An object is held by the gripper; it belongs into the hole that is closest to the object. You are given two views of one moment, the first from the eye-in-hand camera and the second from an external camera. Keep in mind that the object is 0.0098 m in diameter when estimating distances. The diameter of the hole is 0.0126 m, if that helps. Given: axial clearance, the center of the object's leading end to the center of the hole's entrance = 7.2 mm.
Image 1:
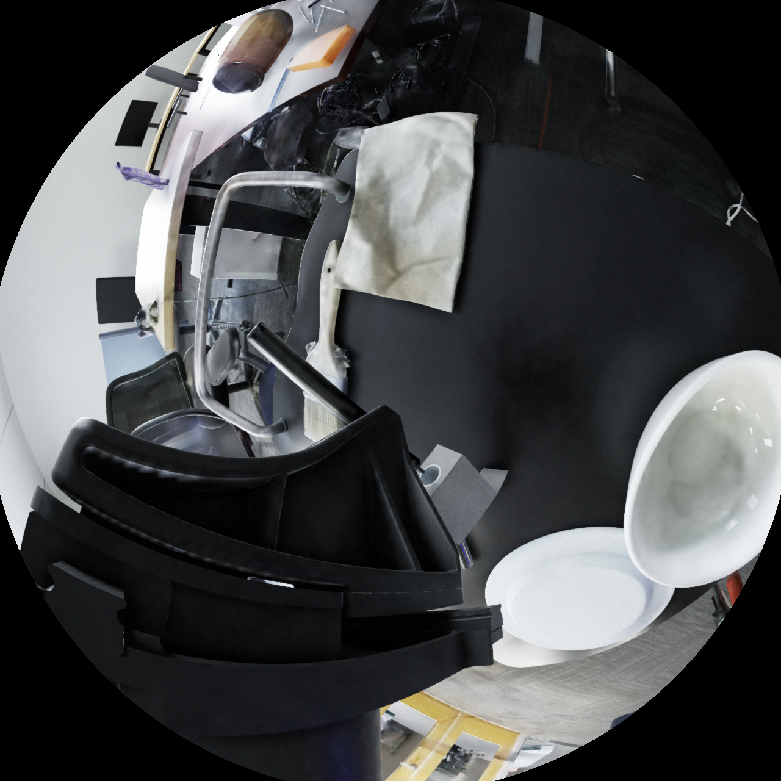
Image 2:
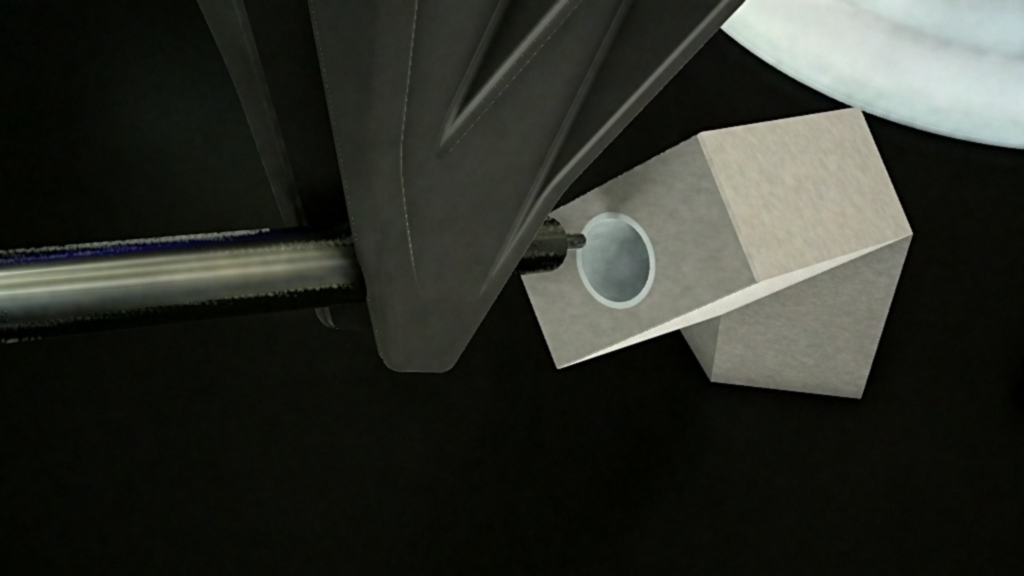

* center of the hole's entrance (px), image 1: (429,475)
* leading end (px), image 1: (424,473)
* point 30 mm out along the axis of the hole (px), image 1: (396,444)
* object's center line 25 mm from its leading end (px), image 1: (394,449)
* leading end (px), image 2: (583,240)
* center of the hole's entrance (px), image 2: (615,260)
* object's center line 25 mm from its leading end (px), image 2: (472,250)
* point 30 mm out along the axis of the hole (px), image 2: (482,294)
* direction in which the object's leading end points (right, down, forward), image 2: [0.62, -0.08, 0.78]
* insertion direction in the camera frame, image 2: [0.64, -0.17, 0.75]
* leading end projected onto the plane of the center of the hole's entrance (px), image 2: (612,233)
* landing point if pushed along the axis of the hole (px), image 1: (431,479)

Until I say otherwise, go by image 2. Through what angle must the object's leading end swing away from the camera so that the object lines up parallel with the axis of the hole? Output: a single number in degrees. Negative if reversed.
-3.2

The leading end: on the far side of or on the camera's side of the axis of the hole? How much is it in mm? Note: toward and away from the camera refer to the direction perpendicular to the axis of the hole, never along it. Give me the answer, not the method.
0.8 mm to the camera's side

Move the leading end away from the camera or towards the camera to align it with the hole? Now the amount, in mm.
0.8 mm away

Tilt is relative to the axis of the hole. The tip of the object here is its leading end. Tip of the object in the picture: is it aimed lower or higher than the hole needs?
lower

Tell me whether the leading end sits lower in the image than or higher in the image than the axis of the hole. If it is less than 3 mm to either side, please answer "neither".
higher

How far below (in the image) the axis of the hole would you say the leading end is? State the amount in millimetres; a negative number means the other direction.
-4.0
